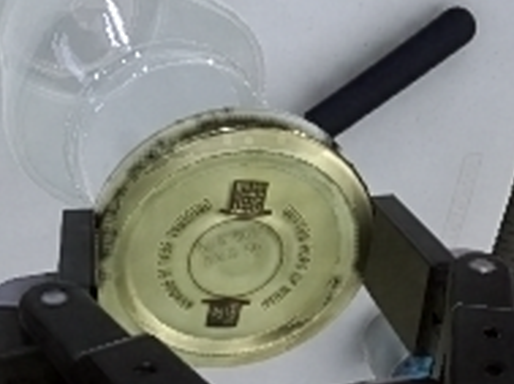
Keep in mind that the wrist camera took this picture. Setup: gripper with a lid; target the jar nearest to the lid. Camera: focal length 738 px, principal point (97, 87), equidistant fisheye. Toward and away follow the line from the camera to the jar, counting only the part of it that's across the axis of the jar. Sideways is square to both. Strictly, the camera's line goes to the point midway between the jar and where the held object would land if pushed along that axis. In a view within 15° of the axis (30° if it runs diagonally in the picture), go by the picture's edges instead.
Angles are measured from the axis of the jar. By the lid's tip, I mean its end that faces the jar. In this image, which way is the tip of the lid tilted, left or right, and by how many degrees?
Right, 10 degrees
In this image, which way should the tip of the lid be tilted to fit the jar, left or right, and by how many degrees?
Left, 10 degrees
